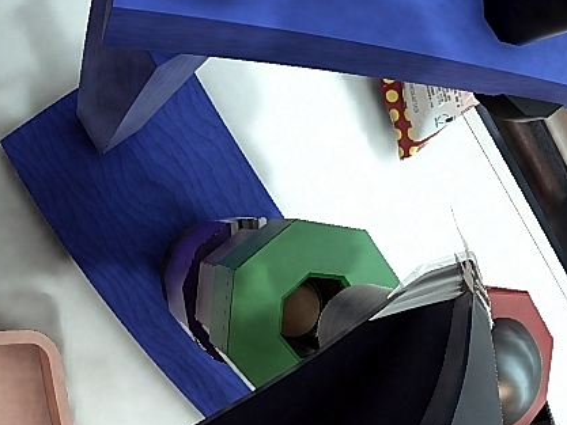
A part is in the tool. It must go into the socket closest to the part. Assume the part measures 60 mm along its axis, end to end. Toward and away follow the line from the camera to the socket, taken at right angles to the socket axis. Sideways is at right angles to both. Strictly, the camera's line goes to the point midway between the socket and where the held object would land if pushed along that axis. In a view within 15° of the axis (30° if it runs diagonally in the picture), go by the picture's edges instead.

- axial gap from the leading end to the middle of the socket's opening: 32.9 mm
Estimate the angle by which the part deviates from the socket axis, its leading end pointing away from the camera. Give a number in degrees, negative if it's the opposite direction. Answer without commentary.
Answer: 0.5
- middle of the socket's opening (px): (321, 319)
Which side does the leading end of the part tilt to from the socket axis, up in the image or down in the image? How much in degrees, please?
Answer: 0.7° up
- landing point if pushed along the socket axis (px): (300, 309)
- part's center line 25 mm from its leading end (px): (408, 348)
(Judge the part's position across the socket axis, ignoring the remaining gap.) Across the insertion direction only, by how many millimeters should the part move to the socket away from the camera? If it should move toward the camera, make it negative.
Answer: +8.3 mm
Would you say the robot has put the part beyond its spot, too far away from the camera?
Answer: No
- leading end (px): (353, 328)
